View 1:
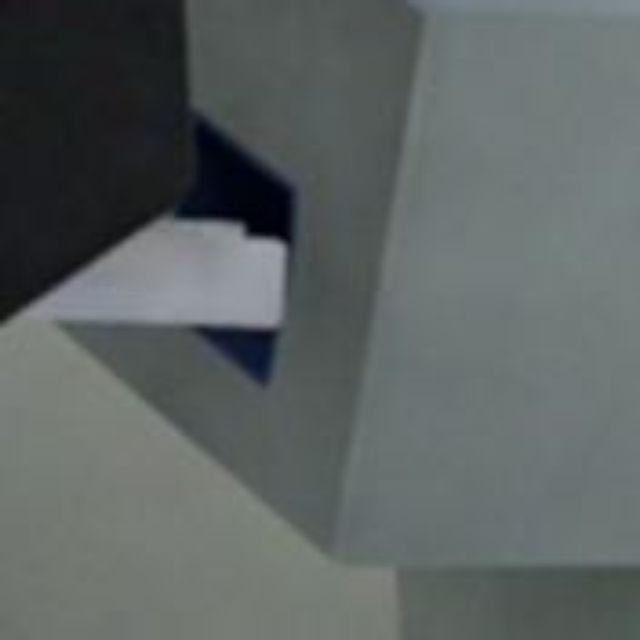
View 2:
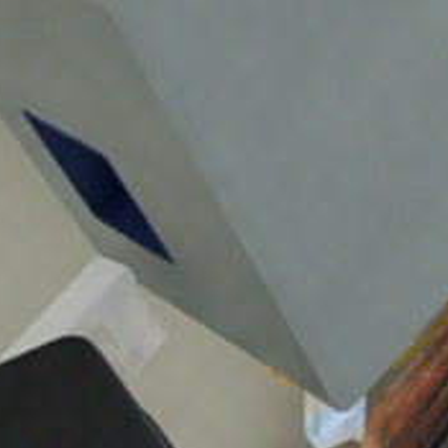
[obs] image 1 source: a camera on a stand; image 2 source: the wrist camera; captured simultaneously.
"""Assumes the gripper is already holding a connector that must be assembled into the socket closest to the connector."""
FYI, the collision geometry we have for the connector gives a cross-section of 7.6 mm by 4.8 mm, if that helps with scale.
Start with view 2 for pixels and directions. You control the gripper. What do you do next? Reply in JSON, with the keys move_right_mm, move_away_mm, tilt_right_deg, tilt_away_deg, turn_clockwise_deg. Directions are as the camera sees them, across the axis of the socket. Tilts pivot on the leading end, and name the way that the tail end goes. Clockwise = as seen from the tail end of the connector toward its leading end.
{"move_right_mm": -7.6, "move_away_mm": -5.3, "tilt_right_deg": 0, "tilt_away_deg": 1, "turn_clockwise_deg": 16}
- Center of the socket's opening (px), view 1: (229, 247)
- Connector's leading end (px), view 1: (263, 275)
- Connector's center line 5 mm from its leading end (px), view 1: (172, 271)
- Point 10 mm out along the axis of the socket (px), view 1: (50, 245)
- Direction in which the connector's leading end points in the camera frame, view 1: [0.85, 0.06, 0.53]
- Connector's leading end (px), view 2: (139, 292)
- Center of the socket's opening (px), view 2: (99, 189)
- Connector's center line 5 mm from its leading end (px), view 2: (96, 337)
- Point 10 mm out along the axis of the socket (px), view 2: (8, 284)
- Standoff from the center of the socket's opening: 2.6 mm
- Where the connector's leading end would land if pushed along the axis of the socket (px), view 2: (161, 268)
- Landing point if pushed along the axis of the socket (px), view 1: (309, 275)
